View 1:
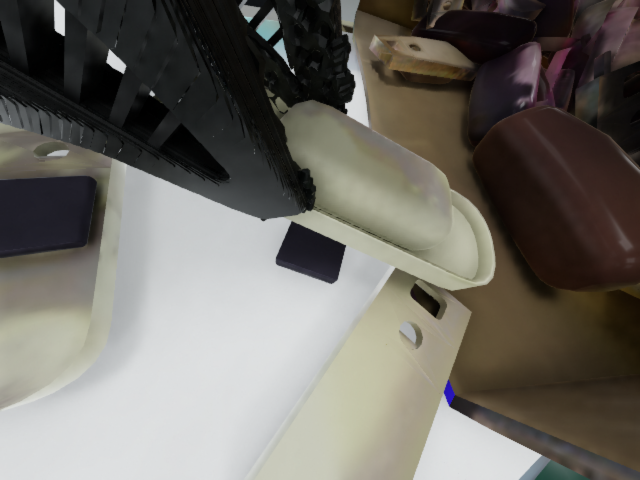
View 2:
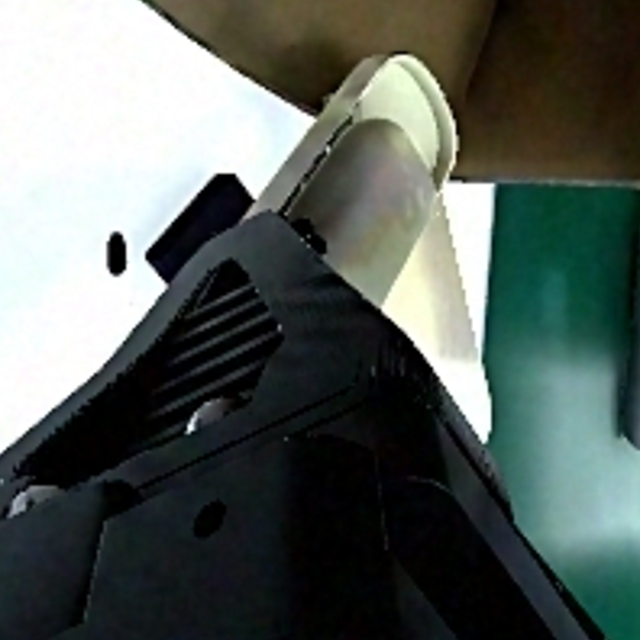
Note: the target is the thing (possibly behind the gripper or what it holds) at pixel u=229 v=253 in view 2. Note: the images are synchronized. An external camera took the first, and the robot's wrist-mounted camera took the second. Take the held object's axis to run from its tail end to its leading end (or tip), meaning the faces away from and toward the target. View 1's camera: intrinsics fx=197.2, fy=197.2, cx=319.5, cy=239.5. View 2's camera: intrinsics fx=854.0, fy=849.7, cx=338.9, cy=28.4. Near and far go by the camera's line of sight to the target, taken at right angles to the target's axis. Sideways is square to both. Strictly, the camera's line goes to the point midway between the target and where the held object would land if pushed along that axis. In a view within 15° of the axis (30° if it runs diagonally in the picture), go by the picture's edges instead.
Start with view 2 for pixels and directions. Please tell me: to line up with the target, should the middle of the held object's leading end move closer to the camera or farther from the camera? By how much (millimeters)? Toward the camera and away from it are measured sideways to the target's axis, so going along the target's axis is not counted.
Farther, 5 mm
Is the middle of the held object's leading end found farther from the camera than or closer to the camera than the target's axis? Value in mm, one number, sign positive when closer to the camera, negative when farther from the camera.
5
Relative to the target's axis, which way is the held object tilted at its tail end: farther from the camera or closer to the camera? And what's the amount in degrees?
Farther, 4°
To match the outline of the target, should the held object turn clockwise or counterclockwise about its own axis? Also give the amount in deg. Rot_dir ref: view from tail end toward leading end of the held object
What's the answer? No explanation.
Counterclockwise, 1°
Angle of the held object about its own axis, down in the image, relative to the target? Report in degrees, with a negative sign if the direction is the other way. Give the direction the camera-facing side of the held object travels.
-1
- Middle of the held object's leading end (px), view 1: [332, 187]
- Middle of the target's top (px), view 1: [315, 243]
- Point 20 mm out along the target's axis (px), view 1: [327, 219]
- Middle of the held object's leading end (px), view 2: [300, 261]
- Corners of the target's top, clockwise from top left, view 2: [236, 170], [293, 248], [223, 340], [157, 260]
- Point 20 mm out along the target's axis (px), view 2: [286, 262]
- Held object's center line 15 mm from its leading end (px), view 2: [358, 262]
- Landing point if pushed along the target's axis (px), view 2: [212, 248]
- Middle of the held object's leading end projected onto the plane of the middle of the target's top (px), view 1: [313, 232]
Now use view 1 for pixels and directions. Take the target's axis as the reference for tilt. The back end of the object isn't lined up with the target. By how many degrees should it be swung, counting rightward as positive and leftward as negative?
-6°
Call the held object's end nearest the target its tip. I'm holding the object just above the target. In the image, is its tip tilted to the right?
No
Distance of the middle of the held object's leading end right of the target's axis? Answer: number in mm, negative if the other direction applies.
-3
